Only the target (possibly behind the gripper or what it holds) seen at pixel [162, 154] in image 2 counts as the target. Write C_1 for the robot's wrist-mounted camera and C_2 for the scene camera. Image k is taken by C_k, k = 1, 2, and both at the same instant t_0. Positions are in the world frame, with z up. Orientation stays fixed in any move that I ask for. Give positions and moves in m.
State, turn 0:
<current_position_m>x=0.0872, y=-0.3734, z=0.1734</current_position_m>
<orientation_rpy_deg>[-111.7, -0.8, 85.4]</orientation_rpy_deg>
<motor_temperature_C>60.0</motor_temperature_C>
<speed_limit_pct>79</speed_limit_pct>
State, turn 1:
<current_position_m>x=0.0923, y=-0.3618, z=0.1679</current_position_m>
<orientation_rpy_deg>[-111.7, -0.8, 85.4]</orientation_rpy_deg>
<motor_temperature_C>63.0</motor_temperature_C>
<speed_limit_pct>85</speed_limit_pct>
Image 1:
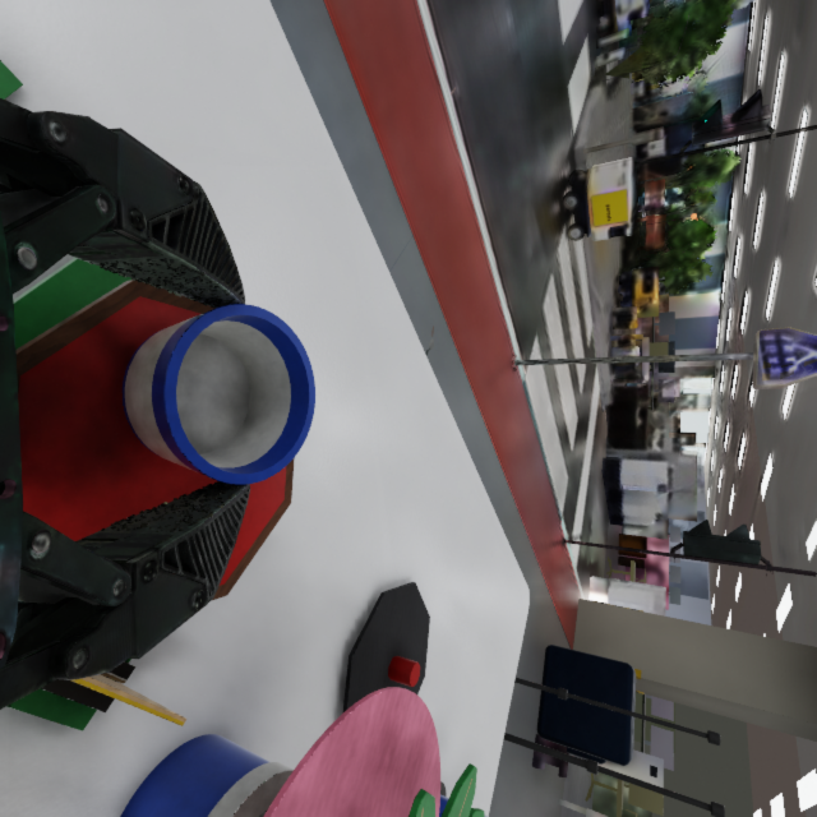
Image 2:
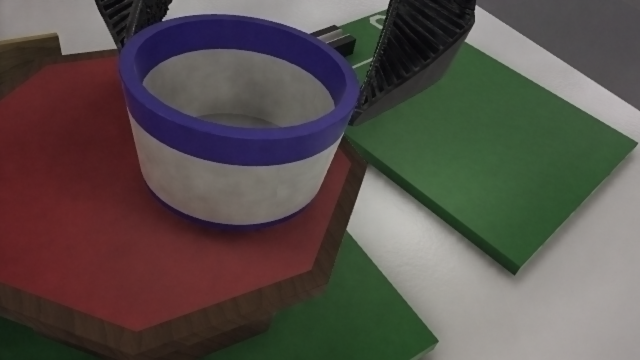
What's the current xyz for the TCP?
x=0.0923, y=-0.3618, z=0.1679

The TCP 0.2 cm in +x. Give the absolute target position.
x=0.0943, y=-0.3618, z=0.1679

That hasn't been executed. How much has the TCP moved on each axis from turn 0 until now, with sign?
x=0.0051, y=0.0116, z=-0.0055
